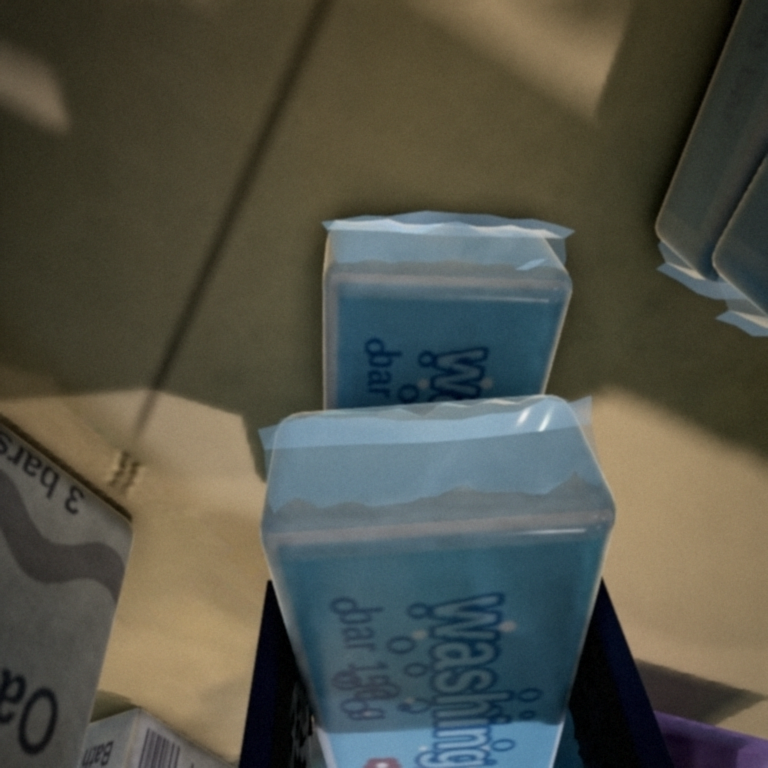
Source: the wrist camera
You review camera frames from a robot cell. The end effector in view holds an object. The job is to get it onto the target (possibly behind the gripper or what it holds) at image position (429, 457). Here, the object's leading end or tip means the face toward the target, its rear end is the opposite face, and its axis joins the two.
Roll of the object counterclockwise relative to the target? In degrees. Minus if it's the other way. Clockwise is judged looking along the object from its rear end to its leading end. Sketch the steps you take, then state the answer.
Across its leading end, its midline runs from (318, 574) to (536, 559)
Matched to the target, that would run from (317, 566) to (534, 567)
So it's rolled about 7° counterclockwise
Final answer: +7

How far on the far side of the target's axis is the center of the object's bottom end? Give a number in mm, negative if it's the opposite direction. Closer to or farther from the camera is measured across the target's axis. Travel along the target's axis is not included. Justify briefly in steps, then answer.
Leading end at (427, 566), target at (429, 457)
Gap along the axis ≈ 22.9 mm
Pushed straight on, it lands at (418, 490)
Its miss has a component of 31.2 px farther from the camera
Scale that way ≈ 2.87 px/mm
Offset = 31.2 / 2.87 = 10.9 mm
Final answer: +10.9

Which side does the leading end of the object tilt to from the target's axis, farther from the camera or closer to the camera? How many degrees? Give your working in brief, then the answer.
If it were straight, the object would be seen about 54° from end-on
It's seen about 54° from end-on
Its rear end leans 54 - 54 = 0°
Final answer: 0°
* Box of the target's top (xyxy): [329, 276, 573, 576]
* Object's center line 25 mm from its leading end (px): (440, 679)
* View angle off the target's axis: 44°
